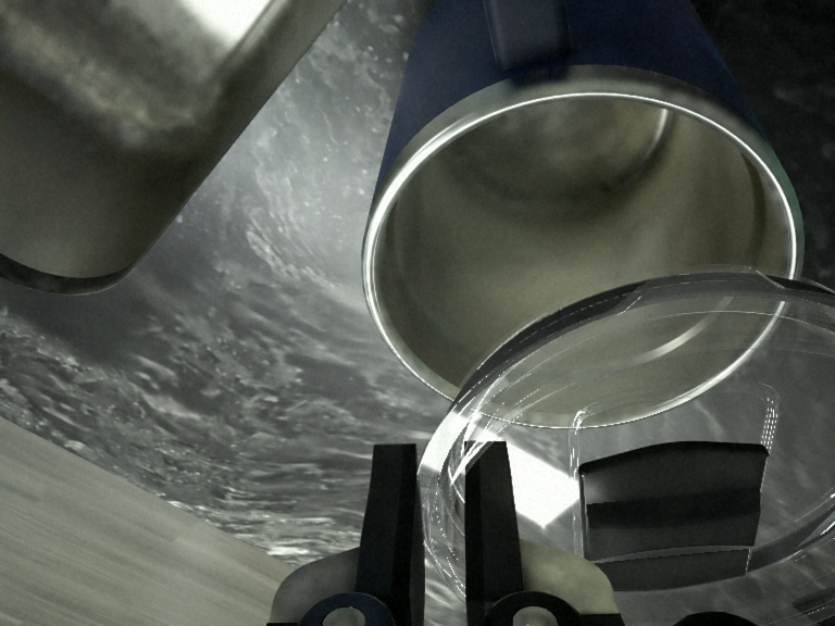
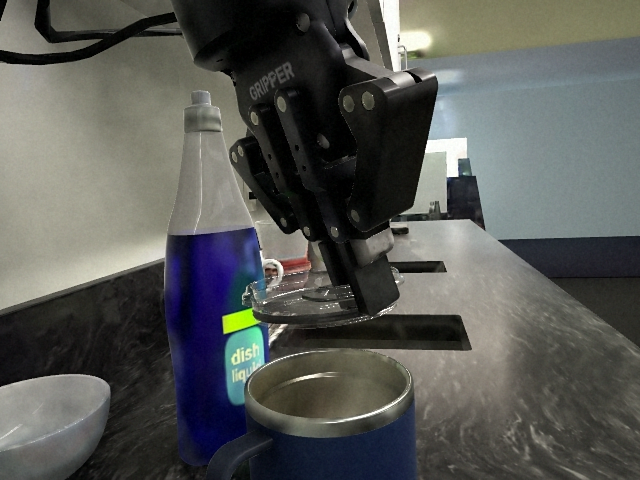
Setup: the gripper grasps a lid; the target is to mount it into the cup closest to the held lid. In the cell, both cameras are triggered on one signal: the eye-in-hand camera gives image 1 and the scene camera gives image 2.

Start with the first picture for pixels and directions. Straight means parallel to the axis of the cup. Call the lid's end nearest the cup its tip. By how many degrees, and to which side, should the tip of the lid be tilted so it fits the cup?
5° to the right
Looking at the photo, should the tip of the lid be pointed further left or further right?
It should be pointed further right.
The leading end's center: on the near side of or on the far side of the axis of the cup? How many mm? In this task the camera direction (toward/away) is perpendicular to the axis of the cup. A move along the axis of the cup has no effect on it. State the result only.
12.7 mm to the far side
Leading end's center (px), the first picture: [660, 442]
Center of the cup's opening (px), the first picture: [572, 289]
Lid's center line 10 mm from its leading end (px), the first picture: [675, 486]
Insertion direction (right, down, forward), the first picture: [0.09, -0.64, 0.76]
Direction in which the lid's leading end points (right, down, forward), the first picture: [0.00, -0.63, 0.77]
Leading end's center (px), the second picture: [325, 310]
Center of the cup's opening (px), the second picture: [328, 377]
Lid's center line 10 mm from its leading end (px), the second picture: [323, 292]
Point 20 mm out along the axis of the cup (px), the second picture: [326, 341]
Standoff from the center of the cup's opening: 32.1 mm
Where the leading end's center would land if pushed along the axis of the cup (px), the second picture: [328, 364]
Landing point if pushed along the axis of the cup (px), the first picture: [637, 326]
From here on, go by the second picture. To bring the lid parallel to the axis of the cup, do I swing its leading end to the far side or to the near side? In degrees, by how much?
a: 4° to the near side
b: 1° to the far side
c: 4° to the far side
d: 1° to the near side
c
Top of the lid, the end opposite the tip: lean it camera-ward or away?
Camera-ward
